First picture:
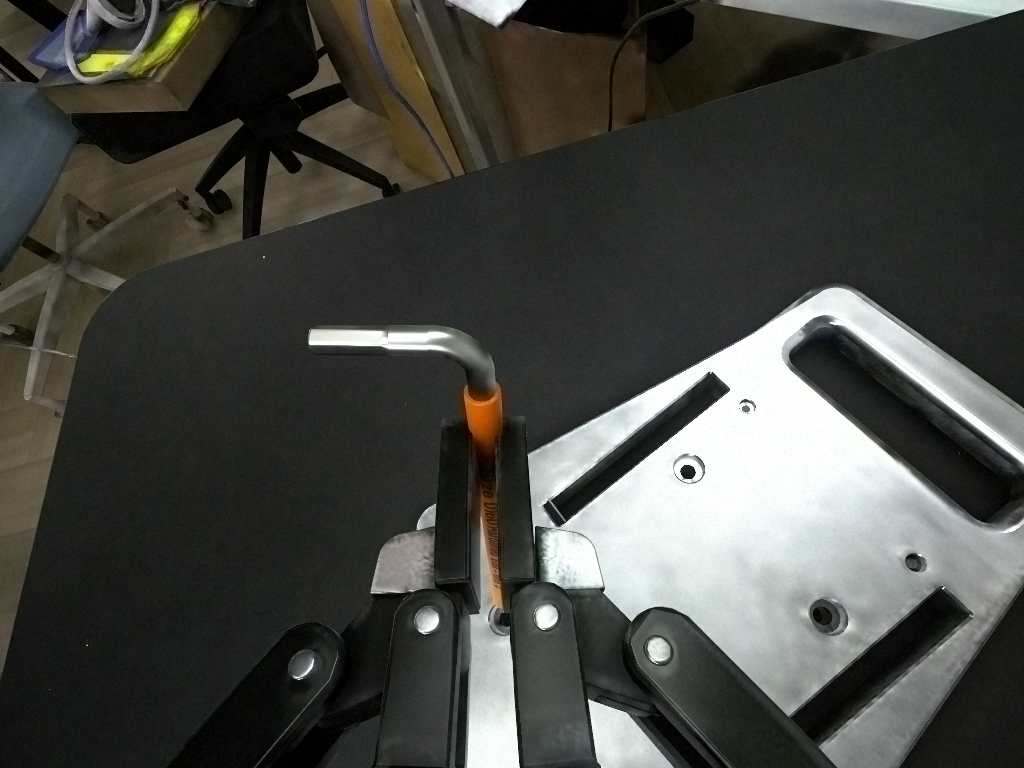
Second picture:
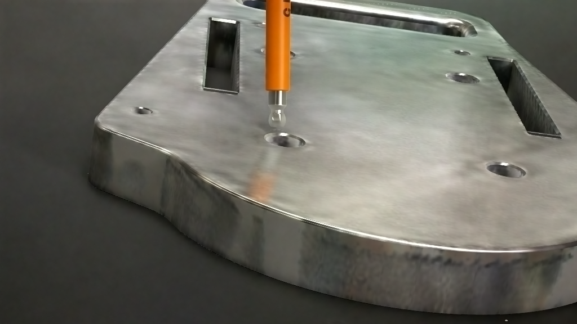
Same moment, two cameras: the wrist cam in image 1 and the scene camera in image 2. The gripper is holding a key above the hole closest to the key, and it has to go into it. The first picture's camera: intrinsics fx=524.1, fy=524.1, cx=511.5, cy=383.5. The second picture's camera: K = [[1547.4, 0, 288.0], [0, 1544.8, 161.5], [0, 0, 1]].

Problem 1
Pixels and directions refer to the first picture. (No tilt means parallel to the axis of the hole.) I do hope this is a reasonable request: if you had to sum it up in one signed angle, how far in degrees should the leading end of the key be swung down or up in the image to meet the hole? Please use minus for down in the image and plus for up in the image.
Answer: +17.4°
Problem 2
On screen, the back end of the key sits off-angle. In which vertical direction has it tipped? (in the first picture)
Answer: Up
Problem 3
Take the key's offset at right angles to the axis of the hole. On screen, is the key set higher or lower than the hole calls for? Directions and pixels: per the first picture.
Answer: higher
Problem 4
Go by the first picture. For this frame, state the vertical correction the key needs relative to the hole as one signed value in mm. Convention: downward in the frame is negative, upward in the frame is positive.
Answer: -4 mm
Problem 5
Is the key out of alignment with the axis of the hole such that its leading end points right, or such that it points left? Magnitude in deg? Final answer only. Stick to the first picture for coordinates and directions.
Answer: 11.7 degrees left
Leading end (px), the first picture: [503, 607]
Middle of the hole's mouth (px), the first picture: [503, 618]
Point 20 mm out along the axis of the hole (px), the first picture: [490, 620]
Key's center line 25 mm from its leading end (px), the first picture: [501, 586]
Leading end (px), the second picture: [277, 126]
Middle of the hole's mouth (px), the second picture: [284, 140]
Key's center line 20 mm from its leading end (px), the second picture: [277, 63]
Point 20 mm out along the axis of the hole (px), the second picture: [294, 79]
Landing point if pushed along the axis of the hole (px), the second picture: [275, 135]
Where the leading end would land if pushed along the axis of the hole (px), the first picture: [505, 607]
